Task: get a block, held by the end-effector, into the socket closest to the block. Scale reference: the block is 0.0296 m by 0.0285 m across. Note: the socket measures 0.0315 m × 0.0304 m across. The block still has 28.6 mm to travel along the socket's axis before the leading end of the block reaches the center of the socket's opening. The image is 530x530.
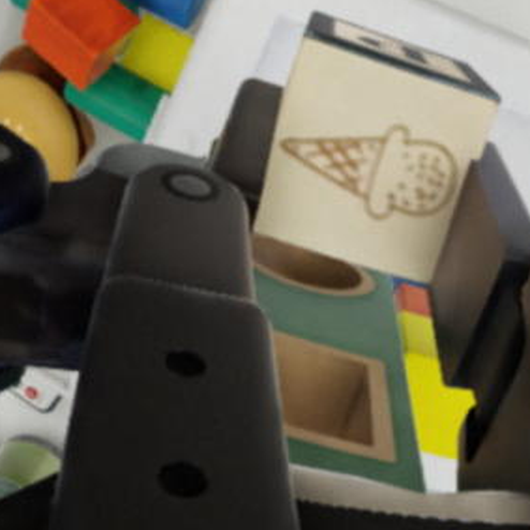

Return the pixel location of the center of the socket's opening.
x=280, y=376
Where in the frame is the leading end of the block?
x=335, y=224
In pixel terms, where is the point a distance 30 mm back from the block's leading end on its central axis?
x=397, y=55
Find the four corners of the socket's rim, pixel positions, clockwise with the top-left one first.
x=206, y=314, x=369, y=364, x=373, y=447, x=170, y=386
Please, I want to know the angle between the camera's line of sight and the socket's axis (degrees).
62°
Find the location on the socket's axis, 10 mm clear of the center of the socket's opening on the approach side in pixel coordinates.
x=297, y=327
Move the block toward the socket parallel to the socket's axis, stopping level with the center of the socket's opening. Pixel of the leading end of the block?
x=285, y=370
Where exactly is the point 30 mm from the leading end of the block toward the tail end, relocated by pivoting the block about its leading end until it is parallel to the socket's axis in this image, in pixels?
x=392, y=51
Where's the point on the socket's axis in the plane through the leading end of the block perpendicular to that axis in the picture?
x=330, y=228
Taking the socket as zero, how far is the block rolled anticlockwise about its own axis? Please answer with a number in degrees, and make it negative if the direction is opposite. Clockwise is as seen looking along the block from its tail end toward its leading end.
3
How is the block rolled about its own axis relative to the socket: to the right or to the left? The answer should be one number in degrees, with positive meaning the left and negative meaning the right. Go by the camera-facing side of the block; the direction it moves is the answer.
-3
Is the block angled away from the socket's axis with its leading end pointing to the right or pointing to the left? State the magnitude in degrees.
left, 2°
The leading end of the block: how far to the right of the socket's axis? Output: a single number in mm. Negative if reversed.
0.5
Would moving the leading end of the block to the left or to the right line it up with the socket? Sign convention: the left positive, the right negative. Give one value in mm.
0.5
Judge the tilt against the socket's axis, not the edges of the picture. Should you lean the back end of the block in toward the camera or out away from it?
away
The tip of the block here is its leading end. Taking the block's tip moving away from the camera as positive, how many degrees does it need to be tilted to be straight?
-6°
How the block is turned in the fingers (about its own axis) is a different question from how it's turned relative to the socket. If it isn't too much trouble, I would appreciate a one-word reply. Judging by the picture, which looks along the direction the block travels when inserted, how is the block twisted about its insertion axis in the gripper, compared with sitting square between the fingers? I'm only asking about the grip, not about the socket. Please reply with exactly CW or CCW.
CW
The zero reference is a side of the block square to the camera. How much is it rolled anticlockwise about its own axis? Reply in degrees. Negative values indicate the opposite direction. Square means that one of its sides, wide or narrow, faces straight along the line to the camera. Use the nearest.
7
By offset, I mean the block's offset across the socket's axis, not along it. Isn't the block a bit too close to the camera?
No
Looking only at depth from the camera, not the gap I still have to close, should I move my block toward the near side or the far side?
Toward the near side.
